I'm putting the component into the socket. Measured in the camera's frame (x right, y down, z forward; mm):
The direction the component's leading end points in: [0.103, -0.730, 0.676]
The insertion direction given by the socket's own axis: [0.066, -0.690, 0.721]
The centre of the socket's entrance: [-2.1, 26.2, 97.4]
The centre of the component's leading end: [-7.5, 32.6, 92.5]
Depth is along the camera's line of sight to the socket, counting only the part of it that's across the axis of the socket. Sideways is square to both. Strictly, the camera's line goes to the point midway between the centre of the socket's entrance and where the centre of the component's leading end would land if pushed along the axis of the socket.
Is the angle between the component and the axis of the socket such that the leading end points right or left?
Right
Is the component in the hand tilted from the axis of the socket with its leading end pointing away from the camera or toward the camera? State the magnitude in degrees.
3.6° toward
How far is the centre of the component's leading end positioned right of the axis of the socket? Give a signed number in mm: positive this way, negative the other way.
-5
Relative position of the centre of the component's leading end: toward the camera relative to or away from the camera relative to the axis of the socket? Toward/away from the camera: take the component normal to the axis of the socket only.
Away
